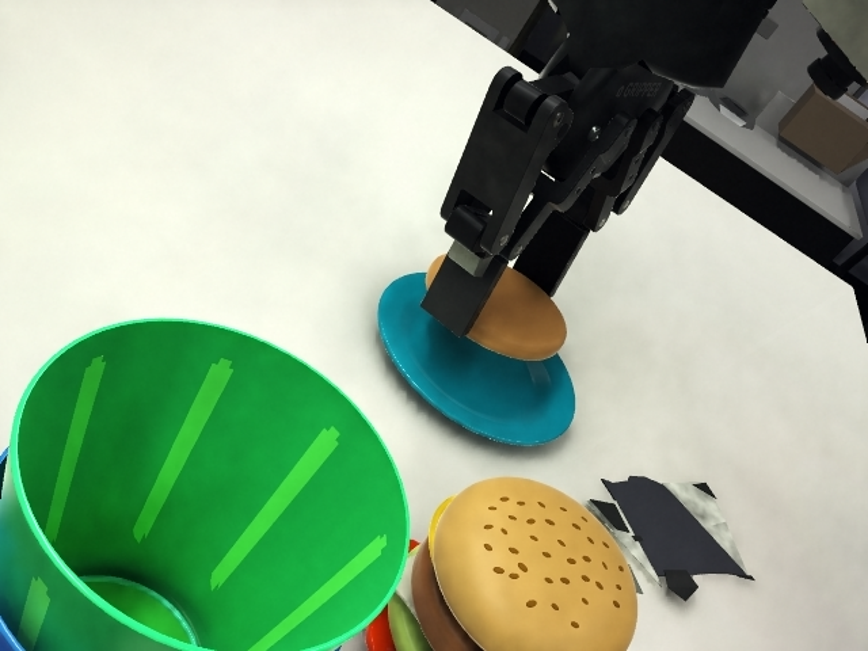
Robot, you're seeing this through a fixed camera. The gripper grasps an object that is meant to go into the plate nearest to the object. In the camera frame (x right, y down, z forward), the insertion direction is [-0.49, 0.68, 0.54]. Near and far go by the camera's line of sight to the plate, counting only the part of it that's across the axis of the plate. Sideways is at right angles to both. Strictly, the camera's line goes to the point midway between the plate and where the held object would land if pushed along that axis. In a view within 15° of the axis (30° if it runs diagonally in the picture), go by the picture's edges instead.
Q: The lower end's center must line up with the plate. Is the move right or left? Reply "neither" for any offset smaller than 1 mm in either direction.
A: Right
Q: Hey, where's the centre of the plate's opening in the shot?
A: (480, 352)
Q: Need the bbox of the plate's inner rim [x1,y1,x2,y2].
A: [389, 279, 566, 432]
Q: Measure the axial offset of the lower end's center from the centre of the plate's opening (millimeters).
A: 18.6 mm
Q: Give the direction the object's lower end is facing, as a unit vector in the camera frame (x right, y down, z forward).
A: [-0.44, 0.76, 0.48]
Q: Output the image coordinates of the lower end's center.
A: (491, 313)
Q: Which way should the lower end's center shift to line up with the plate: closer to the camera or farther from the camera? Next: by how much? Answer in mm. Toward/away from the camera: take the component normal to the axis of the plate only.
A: Closer, 0.9 mm
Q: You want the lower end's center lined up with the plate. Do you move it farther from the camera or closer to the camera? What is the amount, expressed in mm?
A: Closer, 0.9 mm
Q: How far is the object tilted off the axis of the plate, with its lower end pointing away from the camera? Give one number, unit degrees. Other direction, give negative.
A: -4
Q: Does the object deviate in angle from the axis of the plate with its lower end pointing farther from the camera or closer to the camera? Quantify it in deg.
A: Closer, 4°
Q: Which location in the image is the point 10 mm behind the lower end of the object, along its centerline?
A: (502, 295)
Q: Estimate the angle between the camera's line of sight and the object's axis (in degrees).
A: 64°
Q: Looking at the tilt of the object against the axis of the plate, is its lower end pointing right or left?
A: Right
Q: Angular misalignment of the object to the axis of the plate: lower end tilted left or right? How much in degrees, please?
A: Right, 5°
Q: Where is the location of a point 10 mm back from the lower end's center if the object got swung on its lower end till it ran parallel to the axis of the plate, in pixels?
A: (503, 297)
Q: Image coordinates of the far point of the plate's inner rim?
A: (510, 311)
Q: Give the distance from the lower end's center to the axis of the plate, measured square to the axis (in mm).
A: 6.5 mm
